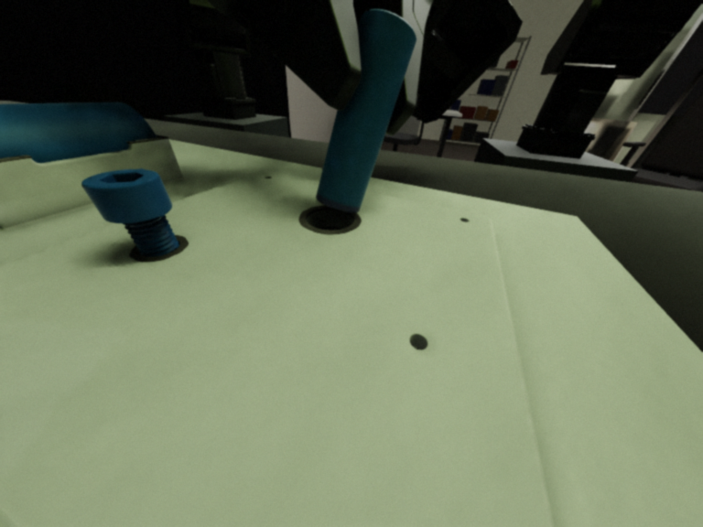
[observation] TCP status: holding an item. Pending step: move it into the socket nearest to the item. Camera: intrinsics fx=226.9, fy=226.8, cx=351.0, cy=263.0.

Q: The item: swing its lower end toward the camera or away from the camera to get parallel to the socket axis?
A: away
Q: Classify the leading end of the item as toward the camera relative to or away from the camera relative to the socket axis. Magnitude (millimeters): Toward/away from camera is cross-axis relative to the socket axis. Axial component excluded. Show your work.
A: Lower end at [337, 205], socket at [330, 218]
Gap along the axis ≈ 3.6 mm
Pushed straight in, it lands at [337, 214]
Its miss has a component of 3.9 px away from the camera
Scale that way ≈ 1.26 px/mm
Offset = 3.9 / 1.26 = 3.1 mm
Final answer: away, 3.1 mm
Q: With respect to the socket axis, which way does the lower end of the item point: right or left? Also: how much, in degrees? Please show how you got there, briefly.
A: Lower end at [337, 205]
30 mm back along its center line: [365, 109]
If it were straight, that would be at [340, 101]
The difference has a component of 26.8 px right
At about 3.46 px/mm, that's 26.8 / 3.46 = 7.7 mm
Its top leans asin(7.7 / 30) = 15° that way, so its lower end points left
Final answer: left, 15°
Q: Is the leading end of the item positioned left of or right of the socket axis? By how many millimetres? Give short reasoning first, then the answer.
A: Lower end at [337, 205], socket at [330, 218]
Gap along the axis ≈ 3.6 mm
Pushed straight in, it lands at [337, 214]
Its miss has a component of 7.0 px right
Scale that way ≈ 2.79 px/mm
Offset = 7.0 / 2.79 = 2.5 mm
Final answer: right, 2.5 mm
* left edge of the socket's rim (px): [305, 217]
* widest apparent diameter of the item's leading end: 46 px
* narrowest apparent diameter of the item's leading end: 9 px
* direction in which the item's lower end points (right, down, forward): [-0.31, 0.87, 0.40]
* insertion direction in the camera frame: [-0.06, 0.79, 0.61]
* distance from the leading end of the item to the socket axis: 4.0 mm
